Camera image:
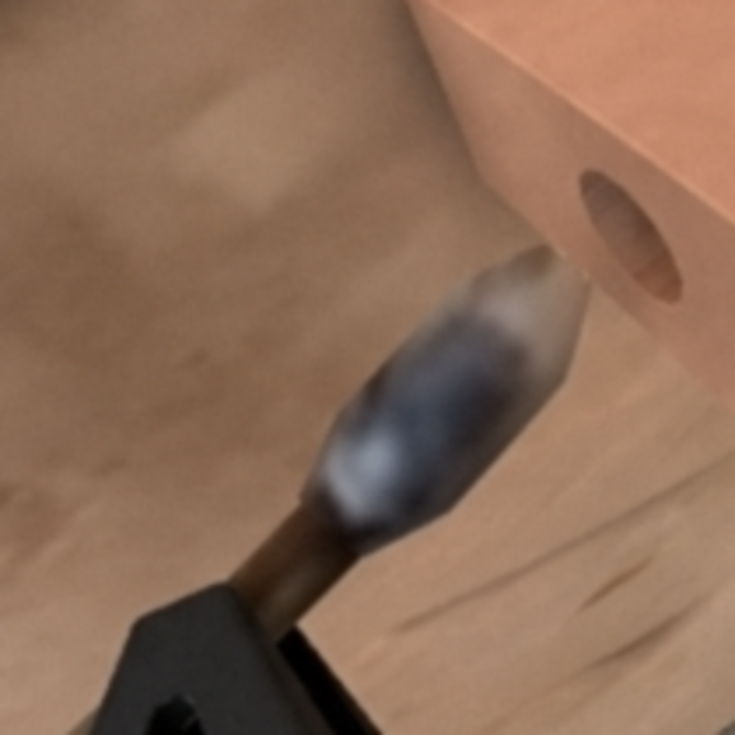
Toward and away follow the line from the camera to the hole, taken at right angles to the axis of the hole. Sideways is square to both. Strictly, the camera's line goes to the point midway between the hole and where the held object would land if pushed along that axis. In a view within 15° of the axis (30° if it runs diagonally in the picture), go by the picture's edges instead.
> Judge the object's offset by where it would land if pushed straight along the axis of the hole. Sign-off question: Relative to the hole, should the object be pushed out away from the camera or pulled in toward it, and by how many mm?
In toward the camera, 2.6 mm

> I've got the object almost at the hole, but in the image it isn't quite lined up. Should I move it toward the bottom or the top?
bottom

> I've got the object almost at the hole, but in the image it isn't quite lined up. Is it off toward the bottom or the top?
top

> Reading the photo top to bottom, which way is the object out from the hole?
Toward the top

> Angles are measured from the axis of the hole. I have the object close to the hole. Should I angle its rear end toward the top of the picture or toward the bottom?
Top

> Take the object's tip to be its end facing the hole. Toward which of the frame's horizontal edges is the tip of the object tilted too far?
Toward the top edge
